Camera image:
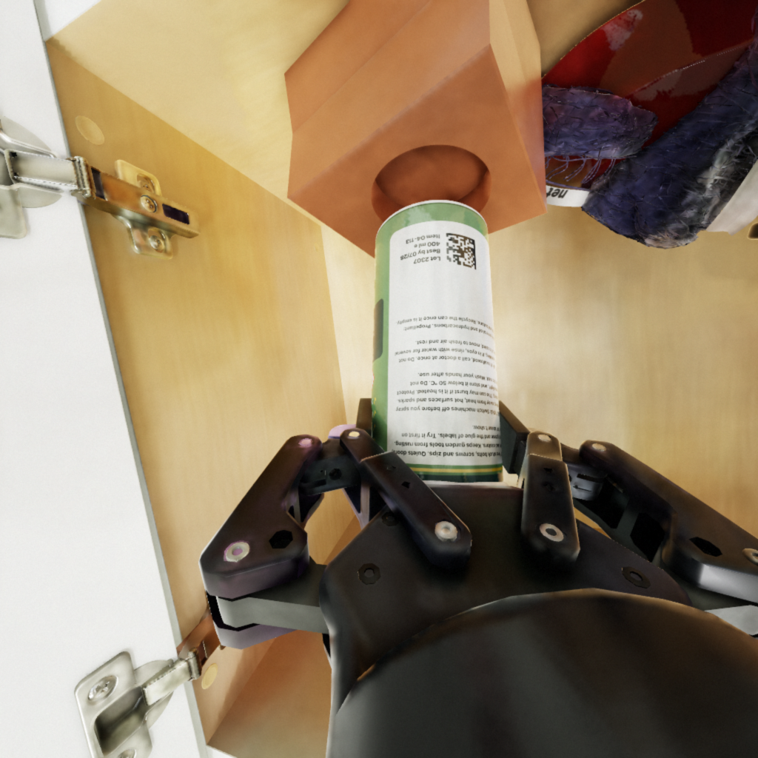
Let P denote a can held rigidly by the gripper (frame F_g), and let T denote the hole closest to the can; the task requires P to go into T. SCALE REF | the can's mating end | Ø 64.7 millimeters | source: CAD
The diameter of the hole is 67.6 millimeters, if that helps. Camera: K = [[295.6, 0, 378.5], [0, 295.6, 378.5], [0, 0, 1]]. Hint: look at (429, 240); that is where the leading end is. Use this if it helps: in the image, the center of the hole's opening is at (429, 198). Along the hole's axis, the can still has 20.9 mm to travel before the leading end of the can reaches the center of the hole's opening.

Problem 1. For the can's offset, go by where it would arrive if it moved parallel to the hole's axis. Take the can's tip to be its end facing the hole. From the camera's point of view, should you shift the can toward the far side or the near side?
The near side

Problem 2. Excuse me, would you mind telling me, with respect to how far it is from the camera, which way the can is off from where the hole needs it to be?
Too far from the camera

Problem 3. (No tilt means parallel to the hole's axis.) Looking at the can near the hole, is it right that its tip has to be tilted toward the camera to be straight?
Yes

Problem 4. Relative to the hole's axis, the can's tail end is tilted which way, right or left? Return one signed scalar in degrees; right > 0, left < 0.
1
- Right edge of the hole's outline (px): (490, 193)
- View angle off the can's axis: 54°
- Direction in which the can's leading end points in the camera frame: [0.02, -0.98, 0.20]
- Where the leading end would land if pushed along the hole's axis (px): (430, 208)
